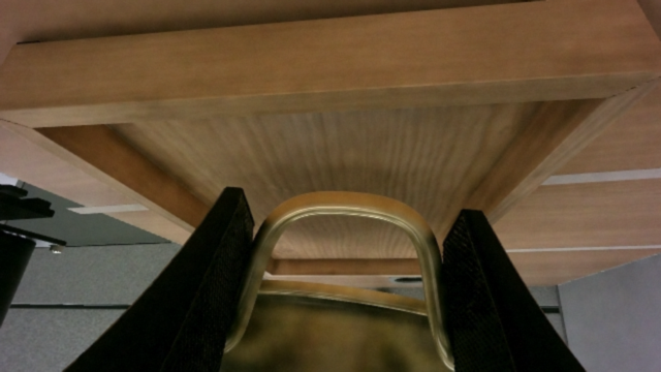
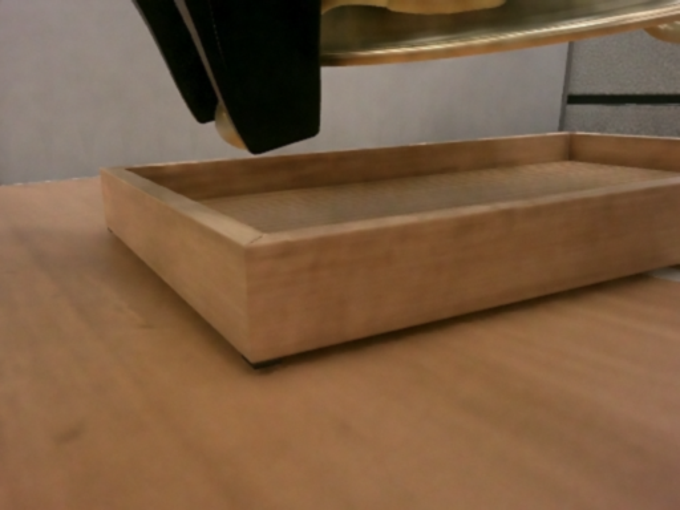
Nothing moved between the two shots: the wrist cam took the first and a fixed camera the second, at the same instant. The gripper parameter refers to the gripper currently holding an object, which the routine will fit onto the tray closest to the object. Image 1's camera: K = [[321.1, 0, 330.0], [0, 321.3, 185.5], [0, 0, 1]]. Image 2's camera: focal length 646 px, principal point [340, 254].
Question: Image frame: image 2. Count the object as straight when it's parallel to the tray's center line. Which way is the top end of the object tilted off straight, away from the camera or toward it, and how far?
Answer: Toward the camera, 10 degrees

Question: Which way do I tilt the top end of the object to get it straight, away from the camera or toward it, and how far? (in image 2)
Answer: Away from the camera, 10 degrees

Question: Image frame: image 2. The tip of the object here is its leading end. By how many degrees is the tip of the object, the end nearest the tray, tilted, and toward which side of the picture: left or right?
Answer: 5° to the right

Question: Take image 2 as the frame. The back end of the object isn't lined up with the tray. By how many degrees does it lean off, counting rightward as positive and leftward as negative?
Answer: -5°

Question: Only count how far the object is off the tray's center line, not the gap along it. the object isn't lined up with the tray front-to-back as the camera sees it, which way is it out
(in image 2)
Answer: back, away from the camera

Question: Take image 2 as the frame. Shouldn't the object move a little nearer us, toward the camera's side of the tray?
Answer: Yes
